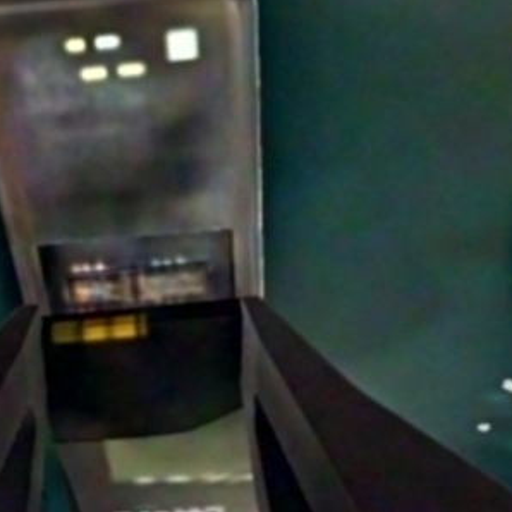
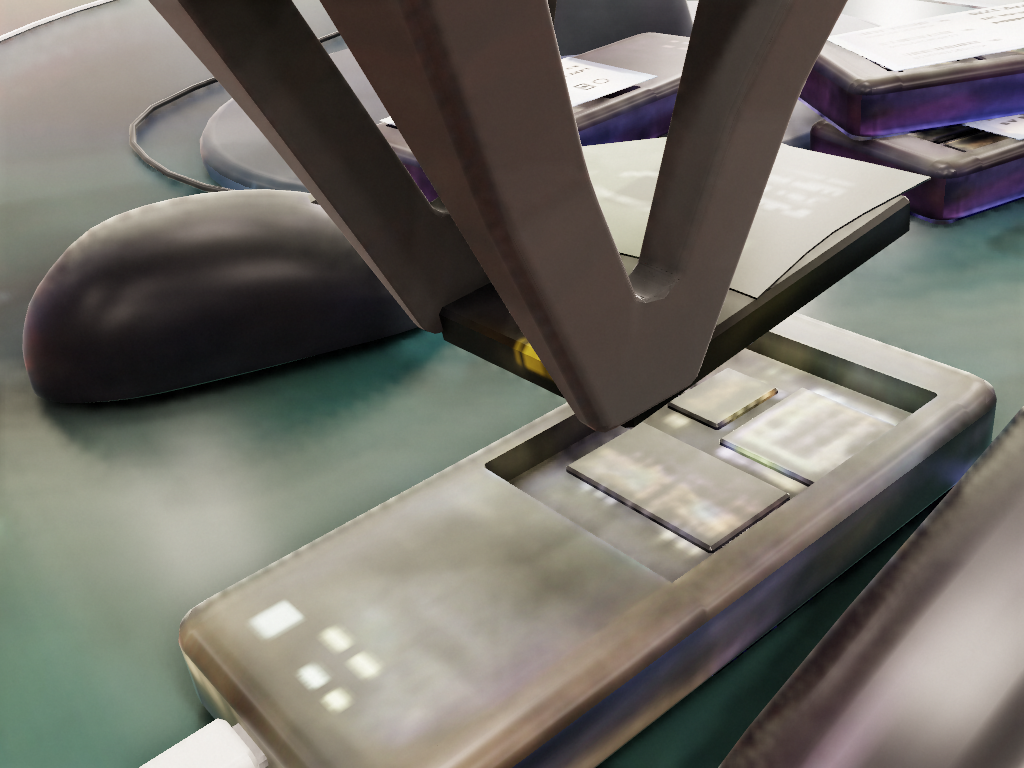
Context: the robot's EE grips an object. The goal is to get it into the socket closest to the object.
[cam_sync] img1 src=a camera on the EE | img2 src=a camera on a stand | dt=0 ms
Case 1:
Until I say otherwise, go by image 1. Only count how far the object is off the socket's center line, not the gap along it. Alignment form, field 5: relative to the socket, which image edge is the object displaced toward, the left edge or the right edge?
Right edge
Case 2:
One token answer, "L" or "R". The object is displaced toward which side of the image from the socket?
R
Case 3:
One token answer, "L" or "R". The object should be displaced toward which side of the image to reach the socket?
L
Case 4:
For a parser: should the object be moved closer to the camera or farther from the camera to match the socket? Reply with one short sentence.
It should be moved farther from the camera.
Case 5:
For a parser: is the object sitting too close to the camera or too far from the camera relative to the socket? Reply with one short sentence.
It is too close to the camera.
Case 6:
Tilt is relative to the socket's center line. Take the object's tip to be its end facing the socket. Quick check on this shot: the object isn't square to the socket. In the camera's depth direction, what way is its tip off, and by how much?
Away from the camera, 5°
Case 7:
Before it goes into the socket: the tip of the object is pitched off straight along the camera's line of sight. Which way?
Away from the lens
